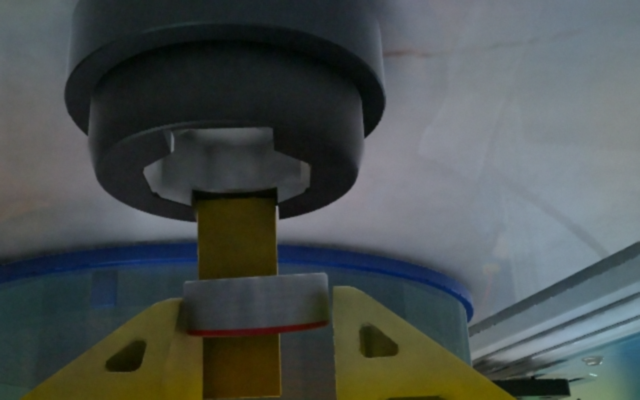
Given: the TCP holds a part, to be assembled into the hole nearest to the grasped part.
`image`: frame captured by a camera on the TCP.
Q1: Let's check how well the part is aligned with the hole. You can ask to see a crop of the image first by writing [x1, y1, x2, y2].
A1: [70, 10, 420, 360]
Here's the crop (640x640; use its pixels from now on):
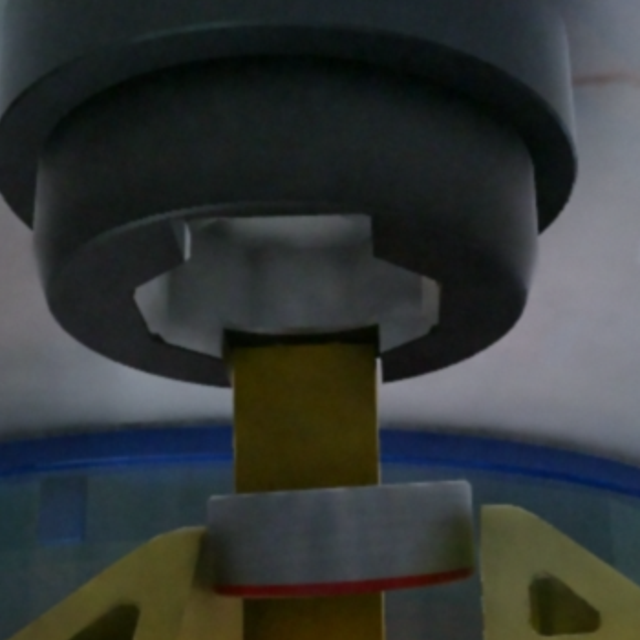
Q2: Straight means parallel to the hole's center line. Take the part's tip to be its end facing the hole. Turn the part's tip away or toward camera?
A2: away
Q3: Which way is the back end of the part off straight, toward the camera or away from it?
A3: Away from the camera, by 16°.
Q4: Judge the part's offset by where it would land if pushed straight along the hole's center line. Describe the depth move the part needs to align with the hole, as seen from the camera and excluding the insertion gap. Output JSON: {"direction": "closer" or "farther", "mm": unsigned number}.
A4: {"direction": "closer", "mm": 3}
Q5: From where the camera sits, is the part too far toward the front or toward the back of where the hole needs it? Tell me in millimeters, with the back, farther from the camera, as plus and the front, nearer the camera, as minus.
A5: +3 mm
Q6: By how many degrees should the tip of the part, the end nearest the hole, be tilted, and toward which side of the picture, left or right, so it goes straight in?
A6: 3° to the right
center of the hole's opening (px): (288, 304)
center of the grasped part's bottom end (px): (339, 488)
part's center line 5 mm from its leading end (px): (342, 548)
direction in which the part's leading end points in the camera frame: [-0.06, -0.99, 0.09]
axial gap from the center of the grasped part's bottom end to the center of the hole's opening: 16 mm
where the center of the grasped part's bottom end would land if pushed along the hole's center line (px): (337, 316)
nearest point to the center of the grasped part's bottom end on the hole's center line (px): (288, 480)
